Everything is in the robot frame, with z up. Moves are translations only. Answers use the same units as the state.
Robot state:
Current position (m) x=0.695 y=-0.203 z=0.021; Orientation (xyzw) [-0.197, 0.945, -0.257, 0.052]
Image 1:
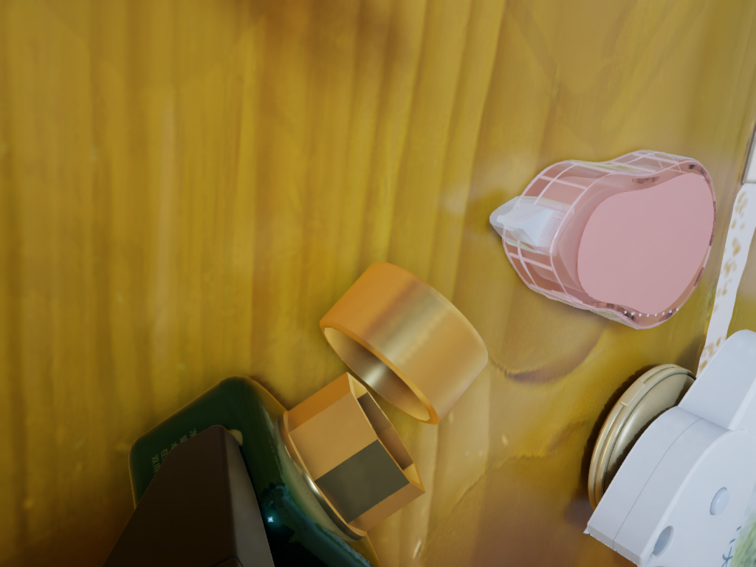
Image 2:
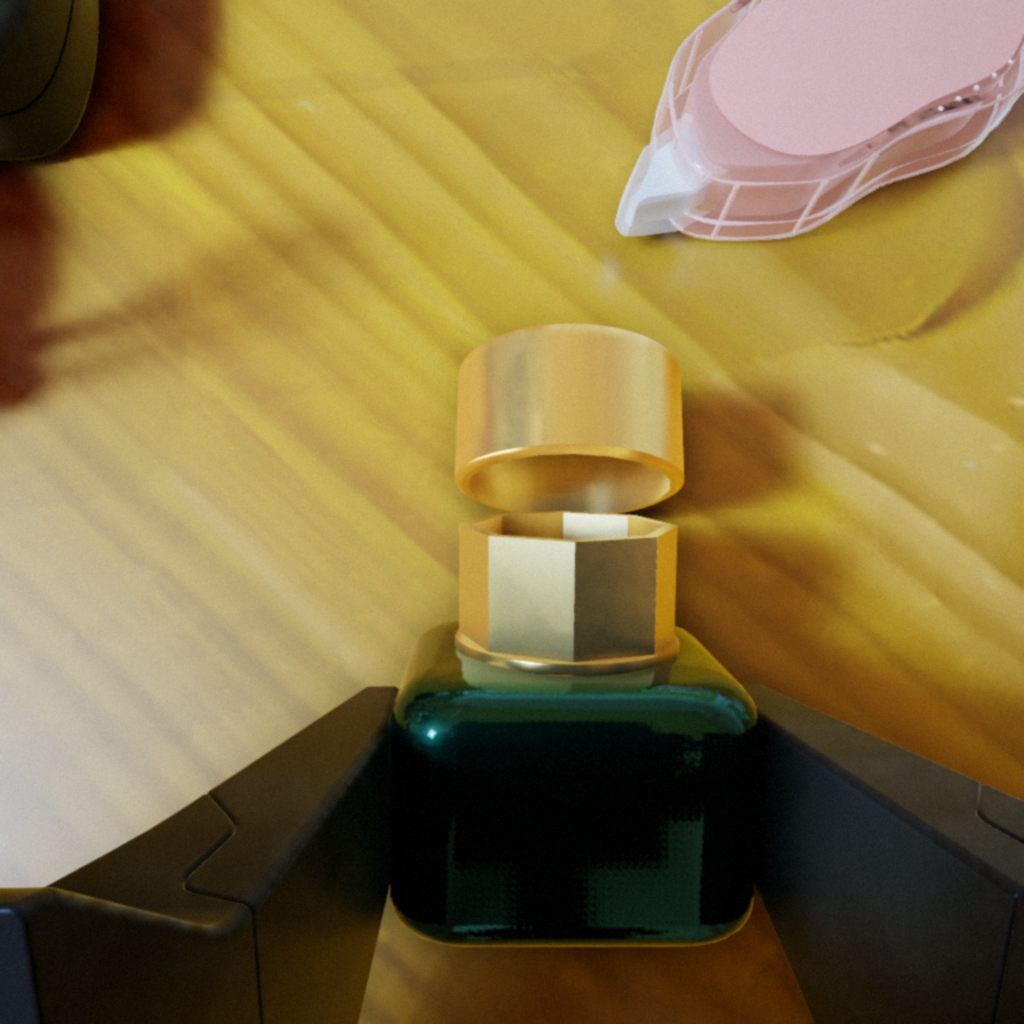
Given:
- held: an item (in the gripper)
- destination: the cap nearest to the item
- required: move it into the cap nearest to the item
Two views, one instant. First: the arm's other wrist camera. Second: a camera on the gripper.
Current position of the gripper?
x=0.695 y=-0.203 z=0.021
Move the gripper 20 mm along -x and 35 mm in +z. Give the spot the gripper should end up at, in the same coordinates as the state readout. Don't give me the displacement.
x=0.675 y=-0.203 z=0.056
